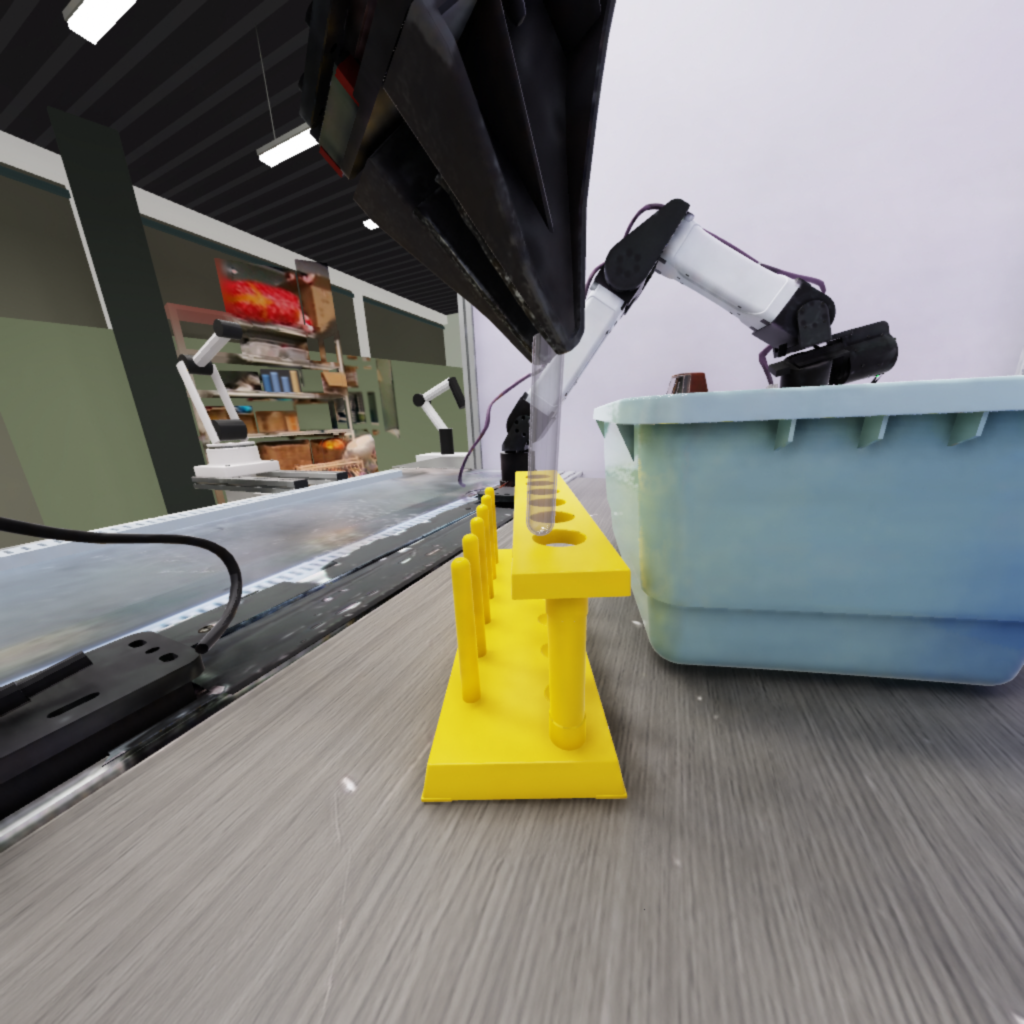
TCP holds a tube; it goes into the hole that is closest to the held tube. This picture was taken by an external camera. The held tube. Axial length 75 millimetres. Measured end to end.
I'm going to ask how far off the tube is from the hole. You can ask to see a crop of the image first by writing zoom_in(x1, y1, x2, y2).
zoom_in(470, 410, 630, 570)
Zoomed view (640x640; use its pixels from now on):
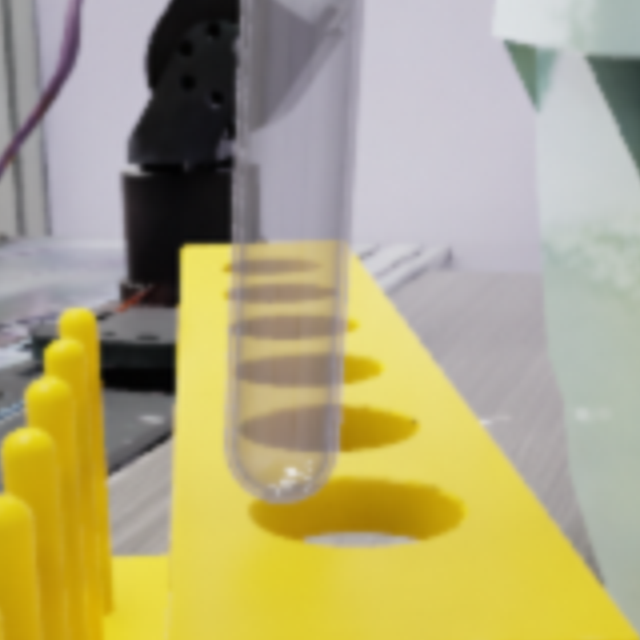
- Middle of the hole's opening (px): [356, 509]
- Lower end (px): [278, 501]
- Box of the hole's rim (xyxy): [251, 477, 464, 545]
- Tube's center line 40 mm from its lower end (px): [298, 96]
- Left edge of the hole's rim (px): [251, 510]
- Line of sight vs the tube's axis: 77 degrees
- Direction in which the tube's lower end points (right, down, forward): [-0.04, 0.99, 0.16]
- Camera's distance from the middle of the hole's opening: 14.9 cm
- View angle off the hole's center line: 71 degrees
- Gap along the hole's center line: 2.2 mm
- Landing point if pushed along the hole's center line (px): [279, 522]

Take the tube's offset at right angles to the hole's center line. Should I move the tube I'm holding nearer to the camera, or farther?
I should move it farther.

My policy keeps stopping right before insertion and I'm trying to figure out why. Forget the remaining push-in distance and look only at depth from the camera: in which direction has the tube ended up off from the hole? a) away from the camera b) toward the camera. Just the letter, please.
b

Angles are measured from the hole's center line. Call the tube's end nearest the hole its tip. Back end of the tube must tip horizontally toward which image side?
Left

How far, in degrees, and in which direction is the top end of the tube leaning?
4° to the right

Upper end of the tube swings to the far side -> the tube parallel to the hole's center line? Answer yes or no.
No

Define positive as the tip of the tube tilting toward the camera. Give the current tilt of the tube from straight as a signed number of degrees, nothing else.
6
